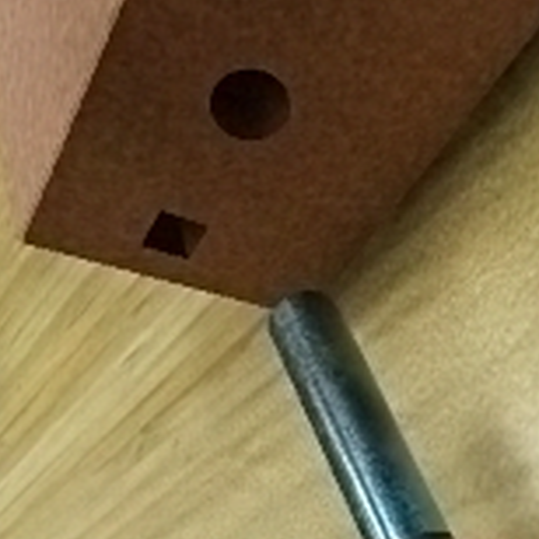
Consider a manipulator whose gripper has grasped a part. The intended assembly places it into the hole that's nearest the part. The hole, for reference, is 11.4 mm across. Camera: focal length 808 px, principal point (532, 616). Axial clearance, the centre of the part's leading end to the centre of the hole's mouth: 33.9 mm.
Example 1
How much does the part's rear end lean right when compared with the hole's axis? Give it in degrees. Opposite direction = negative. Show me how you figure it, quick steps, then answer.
Leading end at (303, 317)
30 mm back along its center line: (385, 490)
If it were straight, that would be at (366, 507)
The difference has a component of 23.4 px right
At about 7.85 px/mm, that's 23.4 / 7.85 = 3.0 mm
Its rear end leans asin(3.0 / 30) = 6° that way, so its leading end points left
Answer: 6
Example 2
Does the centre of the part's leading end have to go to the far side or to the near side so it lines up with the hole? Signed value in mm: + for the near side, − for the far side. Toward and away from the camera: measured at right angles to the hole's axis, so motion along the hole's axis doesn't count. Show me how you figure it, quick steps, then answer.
Leading end at (303, 317), hole at (251, 106)
Gap along the axis ≈ 33.9 mm
Pushed straight in, it lands at (241, 129)
Its miss has a component of 20.0 px to the far side
Scale that way ≈ 6.18 px/mm
Offset = 20.0 / 6.18 = 3.2 mm
Answer: 3.2
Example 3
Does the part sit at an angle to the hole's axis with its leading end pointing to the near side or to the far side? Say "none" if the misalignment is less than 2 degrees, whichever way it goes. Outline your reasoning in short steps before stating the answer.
If it were straight, the part would be seen about 53° from end-on
It's seen about 48° from end-on
Its rear end leans 53 - 48 = 5° to the near side, so its leading end points to the far side
Answer: far side
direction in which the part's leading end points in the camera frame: [-0.43, -0.85, 0.30]
